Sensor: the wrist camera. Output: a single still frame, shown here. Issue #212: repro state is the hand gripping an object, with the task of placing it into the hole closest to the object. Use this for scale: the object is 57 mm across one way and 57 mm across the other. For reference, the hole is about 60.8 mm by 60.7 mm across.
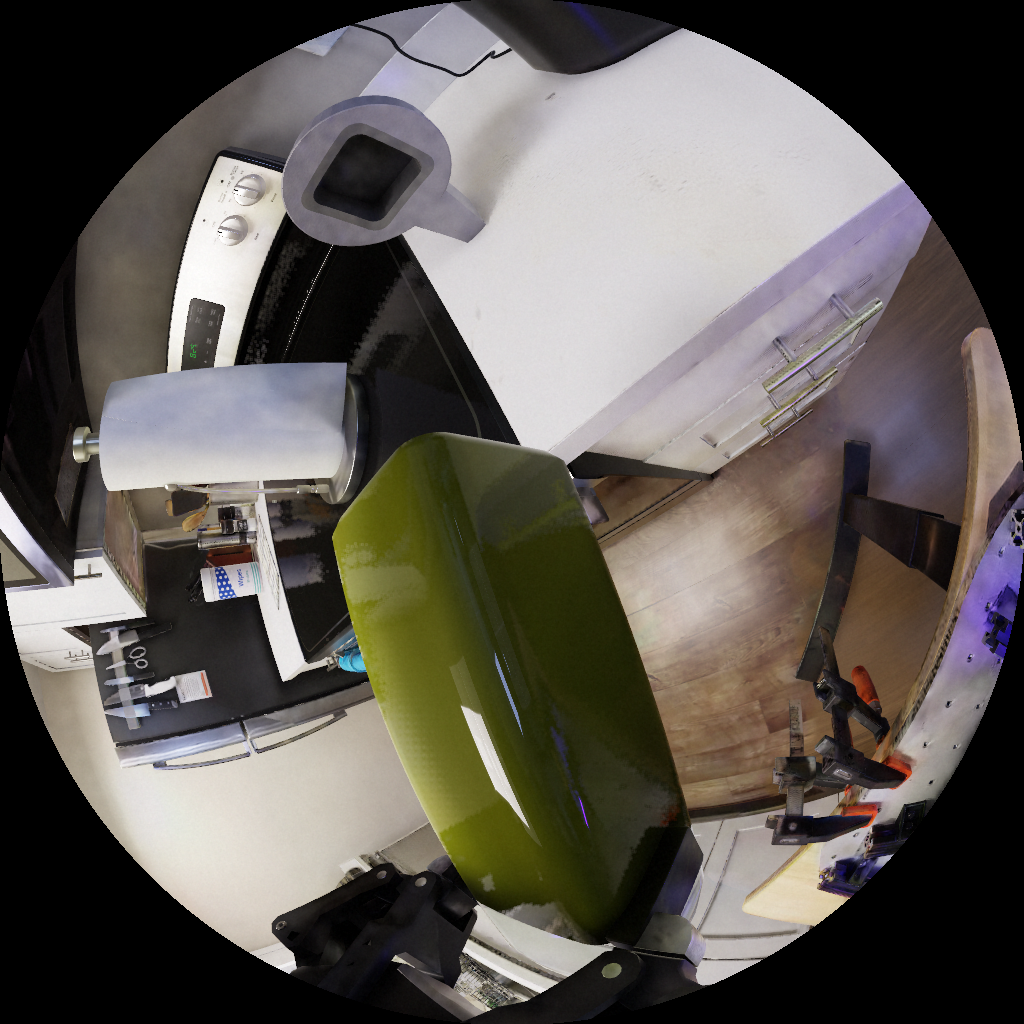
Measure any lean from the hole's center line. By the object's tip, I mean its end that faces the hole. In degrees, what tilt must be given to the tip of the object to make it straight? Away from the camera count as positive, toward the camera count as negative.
-4°
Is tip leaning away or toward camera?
away
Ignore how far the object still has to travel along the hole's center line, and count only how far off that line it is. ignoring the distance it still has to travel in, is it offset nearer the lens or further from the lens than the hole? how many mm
nearer the lens, 3.5 mm
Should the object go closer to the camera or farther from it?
Farther
